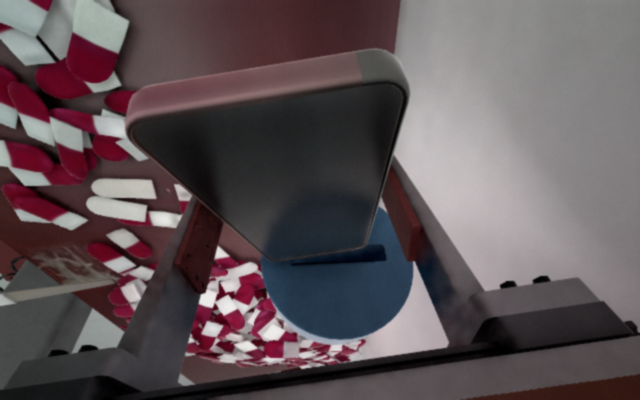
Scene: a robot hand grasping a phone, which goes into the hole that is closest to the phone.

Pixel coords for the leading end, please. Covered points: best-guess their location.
(317, 248)
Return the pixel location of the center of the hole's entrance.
(337, 254)
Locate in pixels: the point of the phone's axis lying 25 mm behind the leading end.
(314, 239)
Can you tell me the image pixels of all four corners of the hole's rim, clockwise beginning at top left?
(288, 248), (383, 244), (387, 260), (288, 265)
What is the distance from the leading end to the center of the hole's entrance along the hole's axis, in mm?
6.5 mm
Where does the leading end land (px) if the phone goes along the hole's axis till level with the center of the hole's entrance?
(317, 251)
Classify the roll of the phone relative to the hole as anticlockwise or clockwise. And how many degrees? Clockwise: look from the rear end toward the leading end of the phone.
Anticlockwise, 4°
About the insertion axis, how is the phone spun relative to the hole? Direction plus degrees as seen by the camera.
CCW 4°
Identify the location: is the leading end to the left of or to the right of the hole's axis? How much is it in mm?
Left, 17.3 mm
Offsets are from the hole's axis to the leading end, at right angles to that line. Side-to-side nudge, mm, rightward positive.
17.3 mm
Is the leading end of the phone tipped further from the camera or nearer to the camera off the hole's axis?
Further
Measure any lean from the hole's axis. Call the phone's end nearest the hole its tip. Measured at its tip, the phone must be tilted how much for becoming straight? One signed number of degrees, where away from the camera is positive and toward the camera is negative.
-9°
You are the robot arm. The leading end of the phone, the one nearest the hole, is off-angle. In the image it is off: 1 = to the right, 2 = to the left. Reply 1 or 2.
1
